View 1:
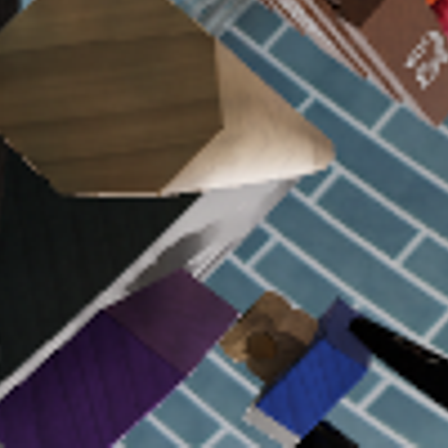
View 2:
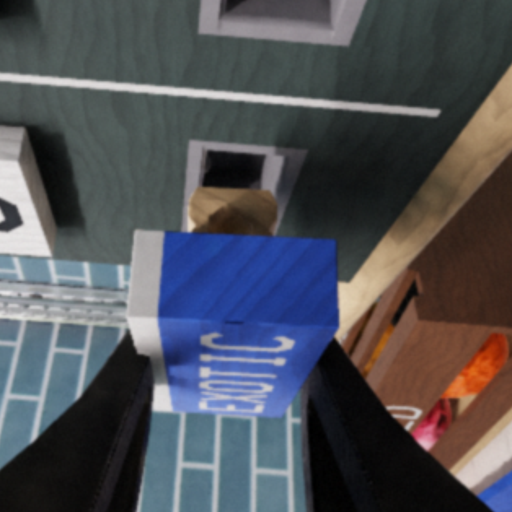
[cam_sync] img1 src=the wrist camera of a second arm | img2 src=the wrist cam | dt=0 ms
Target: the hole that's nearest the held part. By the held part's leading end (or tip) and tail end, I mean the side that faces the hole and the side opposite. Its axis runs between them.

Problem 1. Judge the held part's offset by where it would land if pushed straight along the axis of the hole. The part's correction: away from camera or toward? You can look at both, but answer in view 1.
Away from the camera.
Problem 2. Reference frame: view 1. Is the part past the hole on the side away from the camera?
No
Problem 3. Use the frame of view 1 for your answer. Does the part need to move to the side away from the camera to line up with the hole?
Yes
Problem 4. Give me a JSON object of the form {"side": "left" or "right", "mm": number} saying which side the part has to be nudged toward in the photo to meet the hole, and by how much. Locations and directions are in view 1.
{"side": "right", "mm": 6.1}
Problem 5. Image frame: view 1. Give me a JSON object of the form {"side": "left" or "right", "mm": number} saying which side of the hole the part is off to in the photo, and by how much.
{"side": "left", "mm": 6.1}
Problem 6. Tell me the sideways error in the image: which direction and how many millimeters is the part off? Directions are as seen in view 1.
Left, 6.1 mm
